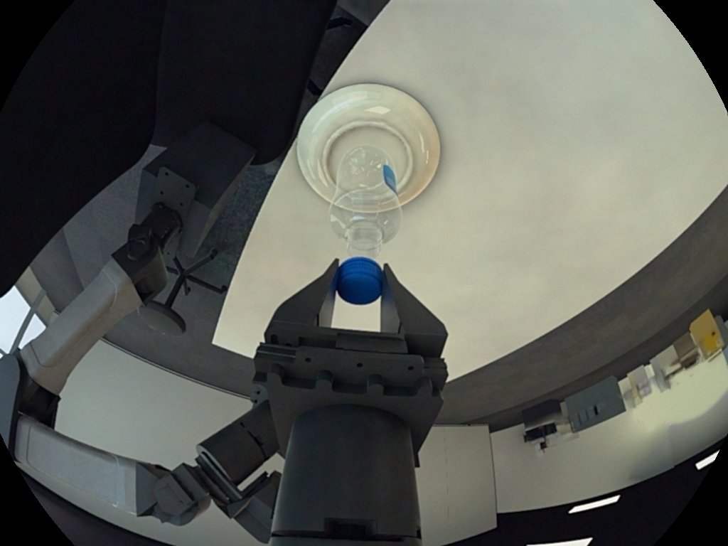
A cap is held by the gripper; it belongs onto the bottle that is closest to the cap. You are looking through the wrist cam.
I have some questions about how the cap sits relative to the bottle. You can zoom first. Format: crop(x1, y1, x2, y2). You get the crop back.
crop(310, 210, 410, 310)
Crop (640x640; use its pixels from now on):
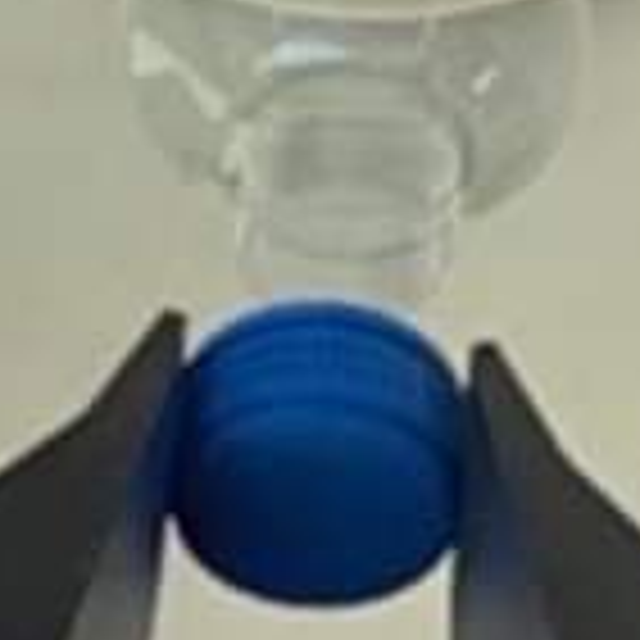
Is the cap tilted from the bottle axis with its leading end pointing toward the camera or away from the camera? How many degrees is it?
4 deg away
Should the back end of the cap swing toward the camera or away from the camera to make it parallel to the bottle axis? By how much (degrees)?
4 deg away
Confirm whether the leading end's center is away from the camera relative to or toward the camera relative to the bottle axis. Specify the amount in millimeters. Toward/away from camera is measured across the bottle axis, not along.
1.6 mm away
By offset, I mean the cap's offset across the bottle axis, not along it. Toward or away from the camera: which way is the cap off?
Away from the camera
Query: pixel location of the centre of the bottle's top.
[346, 257]
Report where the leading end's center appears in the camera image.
[320, 410]
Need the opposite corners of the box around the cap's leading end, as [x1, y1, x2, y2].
[174, 298, 465, 510]
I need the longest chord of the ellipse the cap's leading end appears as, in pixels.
291
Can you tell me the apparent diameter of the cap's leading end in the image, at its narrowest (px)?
211
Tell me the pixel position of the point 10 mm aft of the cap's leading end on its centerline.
[317, 476]
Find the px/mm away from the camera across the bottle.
6.2
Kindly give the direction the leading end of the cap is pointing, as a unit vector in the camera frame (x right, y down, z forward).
[0.02, -0.69, 0.73]
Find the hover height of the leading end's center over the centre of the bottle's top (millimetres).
23.0
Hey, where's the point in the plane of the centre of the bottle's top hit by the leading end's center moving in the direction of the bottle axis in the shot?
[326, 266]
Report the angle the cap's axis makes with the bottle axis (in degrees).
4
